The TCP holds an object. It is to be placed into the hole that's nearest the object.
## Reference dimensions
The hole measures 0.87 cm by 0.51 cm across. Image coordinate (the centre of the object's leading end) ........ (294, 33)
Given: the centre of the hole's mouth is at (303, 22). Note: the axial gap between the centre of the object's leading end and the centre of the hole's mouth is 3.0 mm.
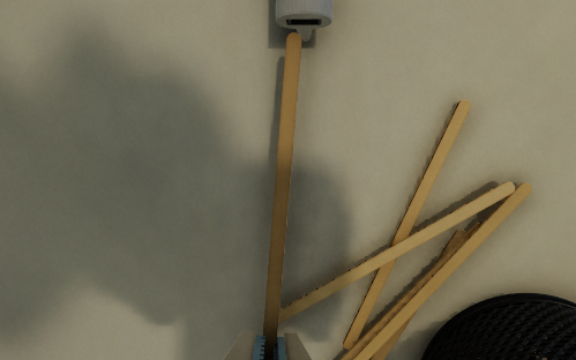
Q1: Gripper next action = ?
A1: Tilt the object's back end 4° right and 4° to the far side, pivoting on its leading end. Turn it 5° clockwise, as seen from its back end. Move the object 2.7 mm right. Then slide it straight in.
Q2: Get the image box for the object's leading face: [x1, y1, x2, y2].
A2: [287, 32, 302, 33]
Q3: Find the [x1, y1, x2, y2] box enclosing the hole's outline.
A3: [288, 19, 318, 24]
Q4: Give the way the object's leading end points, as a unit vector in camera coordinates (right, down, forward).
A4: [0.08, -0.99, -0.09]
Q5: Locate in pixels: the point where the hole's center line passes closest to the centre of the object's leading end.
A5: (303, 32)
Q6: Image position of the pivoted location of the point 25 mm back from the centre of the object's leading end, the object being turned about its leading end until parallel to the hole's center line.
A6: (293, 116)
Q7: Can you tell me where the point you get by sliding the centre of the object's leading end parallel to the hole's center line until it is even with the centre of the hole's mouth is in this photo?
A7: (295, 22)
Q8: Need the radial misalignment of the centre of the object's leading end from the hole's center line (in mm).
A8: 2.7 mm
